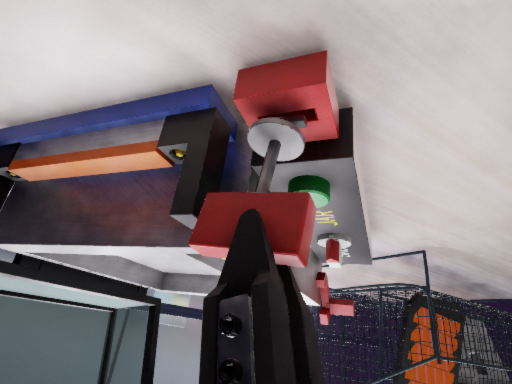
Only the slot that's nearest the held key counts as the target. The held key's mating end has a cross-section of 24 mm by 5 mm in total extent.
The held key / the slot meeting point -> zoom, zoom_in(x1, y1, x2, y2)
zoom_in(220, 80, 380, 240)
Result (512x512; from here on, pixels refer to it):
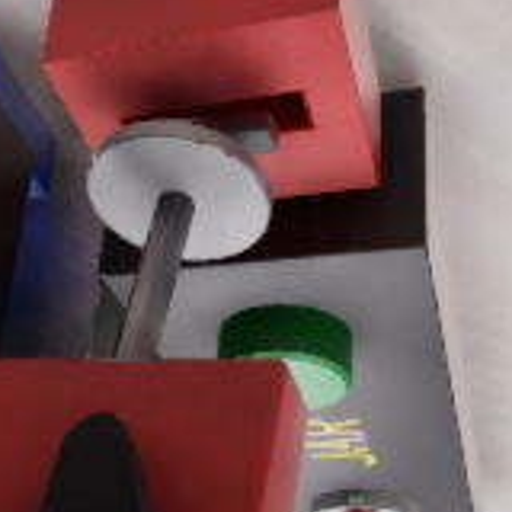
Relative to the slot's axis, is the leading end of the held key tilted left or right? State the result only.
Right
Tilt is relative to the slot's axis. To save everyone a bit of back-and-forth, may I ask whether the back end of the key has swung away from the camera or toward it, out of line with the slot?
Toward
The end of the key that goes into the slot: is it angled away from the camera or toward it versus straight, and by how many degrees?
Away from the camera, 5.0°
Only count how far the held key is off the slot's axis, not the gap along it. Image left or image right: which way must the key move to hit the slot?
Image right
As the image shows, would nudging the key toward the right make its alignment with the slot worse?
No
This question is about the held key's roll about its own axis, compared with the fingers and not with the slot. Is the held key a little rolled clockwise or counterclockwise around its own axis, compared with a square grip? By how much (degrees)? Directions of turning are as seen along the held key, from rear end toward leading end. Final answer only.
Clockwise, 6.2 deg
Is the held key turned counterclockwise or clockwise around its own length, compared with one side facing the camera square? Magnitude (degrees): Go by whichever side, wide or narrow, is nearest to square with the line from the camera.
Counterclockwise, 29.4 deg
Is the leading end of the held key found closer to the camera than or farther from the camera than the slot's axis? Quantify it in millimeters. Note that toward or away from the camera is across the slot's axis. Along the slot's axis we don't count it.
Closer, 2.0 mm
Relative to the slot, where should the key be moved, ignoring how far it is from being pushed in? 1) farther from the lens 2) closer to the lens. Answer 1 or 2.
1
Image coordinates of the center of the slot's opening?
(216, 123)
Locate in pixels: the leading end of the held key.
(198, 124)
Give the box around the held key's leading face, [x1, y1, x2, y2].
[120, 104, 280, 143]
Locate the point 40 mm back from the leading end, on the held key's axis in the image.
(134, 354)
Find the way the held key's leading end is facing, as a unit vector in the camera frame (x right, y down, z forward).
[0.24, -0.84, 0.49]
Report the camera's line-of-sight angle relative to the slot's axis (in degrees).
50.9 deg
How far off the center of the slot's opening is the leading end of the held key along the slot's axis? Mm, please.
2.1 mm
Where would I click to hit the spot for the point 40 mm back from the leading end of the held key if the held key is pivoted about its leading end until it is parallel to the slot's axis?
(172, 372)
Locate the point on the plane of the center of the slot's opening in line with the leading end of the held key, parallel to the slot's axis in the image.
(199, 113)
